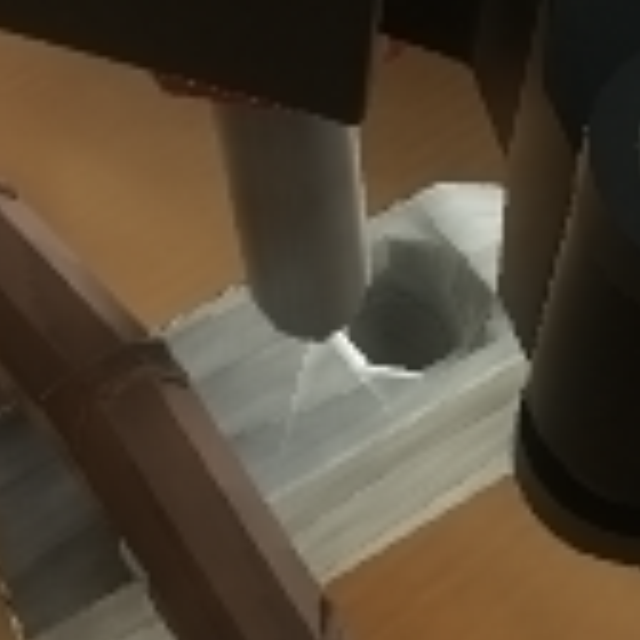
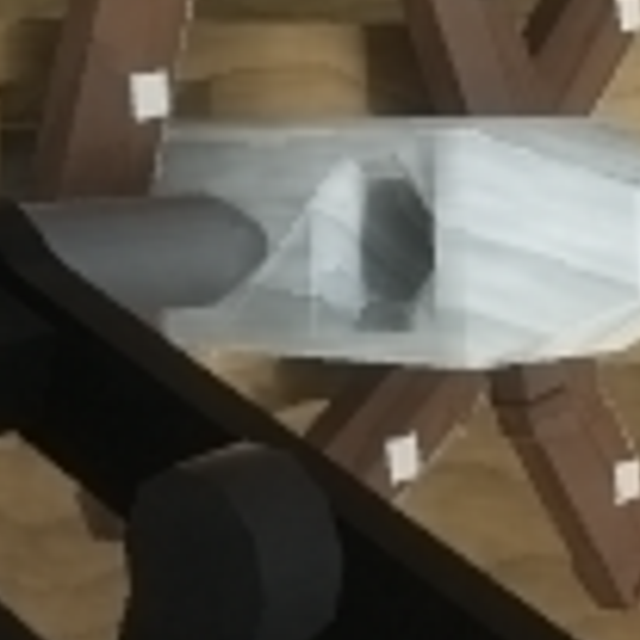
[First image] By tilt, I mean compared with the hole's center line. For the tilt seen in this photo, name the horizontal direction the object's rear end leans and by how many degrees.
Left, 3°
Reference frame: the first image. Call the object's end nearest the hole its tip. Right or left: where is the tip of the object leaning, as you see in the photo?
right
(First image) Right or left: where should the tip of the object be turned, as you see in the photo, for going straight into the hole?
left
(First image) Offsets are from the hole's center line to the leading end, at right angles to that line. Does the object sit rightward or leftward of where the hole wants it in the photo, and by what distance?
Leftward, 4.9 mm
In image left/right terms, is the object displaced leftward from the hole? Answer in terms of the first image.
Yes
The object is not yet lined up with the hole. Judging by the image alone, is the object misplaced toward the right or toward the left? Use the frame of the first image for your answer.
Toward the left
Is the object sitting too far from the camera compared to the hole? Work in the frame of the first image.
No
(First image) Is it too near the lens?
Yes
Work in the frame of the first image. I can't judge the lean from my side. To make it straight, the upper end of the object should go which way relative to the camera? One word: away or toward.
away
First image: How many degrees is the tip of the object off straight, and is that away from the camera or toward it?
3°, away from the camera
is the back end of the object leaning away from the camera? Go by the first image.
no
